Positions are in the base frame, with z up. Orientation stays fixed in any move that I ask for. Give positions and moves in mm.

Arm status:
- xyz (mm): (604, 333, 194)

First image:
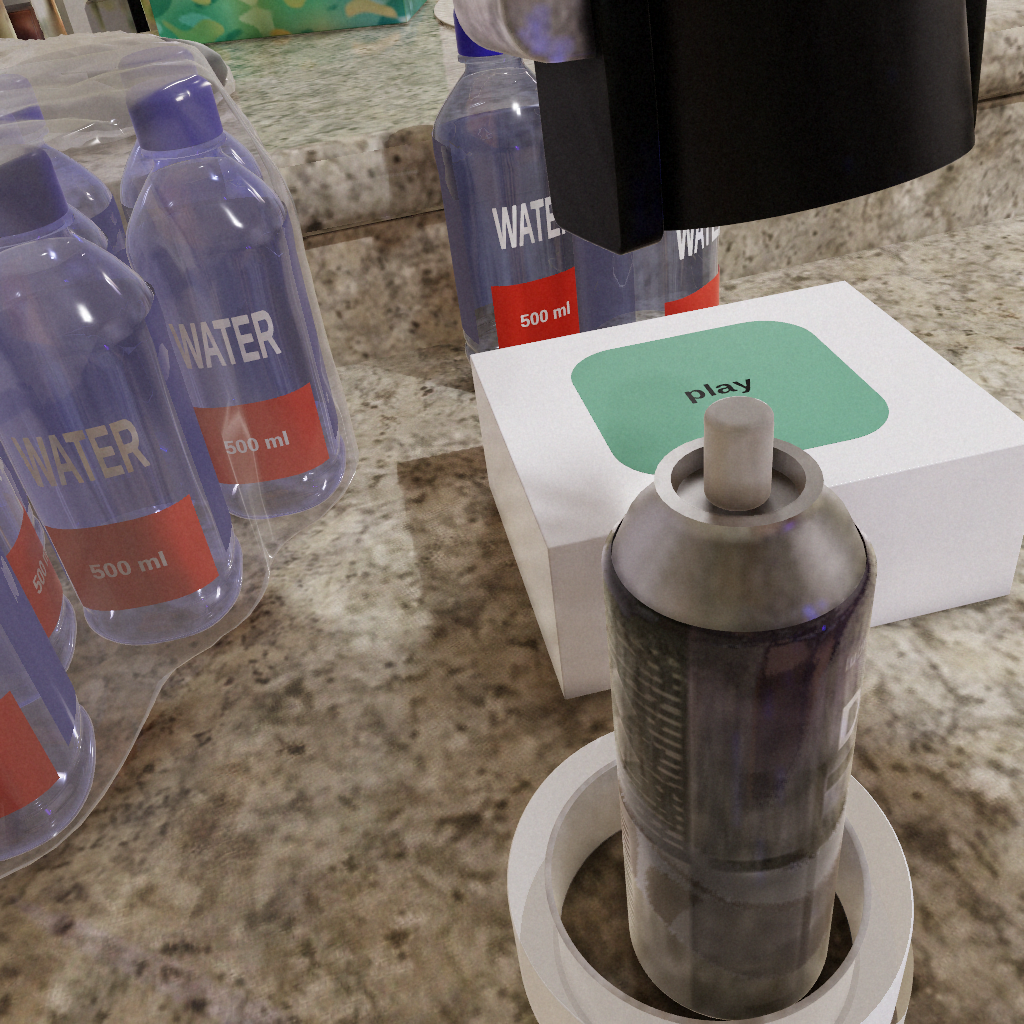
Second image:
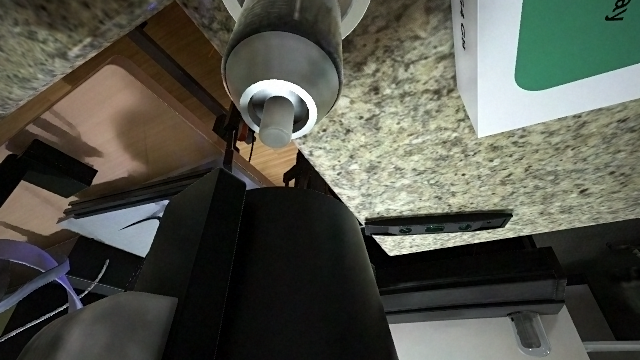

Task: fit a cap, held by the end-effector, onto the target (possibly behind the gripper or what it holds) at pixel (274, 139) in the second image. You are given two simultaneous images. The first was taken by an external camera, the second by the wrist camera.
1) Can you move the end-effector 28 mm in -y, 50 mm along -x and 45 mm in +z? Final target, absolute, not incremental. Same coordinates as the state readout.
(554, 305, 239)

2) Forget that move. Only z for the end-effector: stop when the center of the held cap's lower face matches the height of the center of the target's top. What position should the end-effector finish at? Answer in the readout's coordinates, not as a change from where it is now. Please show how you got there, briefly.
Now at (604, 333, 194)
Move by (0, 0, -38)
x: 604 + 0 = 604
y: 333 + 0 = 333
z: 194 - 38 = 156
Final answer: (604, 333, 156)
